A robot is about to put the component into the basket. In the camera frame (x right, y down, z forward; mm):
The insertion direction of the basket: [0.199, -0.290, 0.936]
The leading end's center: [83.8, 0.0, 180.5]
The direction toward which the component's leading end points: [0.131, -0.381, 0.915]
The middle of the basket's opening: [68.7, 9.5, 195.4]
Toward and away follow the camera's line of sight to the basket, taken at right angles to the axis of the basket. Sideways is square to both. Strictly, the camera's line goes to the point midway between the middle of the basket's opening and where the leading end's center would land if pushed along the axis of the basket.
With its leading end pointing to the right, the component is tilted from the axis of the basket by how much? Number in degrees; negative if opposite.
0
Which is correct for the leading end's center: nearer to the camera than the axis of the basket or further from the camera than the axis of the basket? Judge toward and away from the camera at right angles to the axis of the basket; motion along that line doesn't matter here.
Nearer
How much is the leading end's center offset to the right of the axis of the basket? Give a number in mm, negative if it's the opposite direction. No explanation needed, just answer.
+21.7
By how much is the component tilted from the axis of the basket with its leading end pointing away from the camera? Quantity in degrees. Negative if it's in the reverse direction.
-7
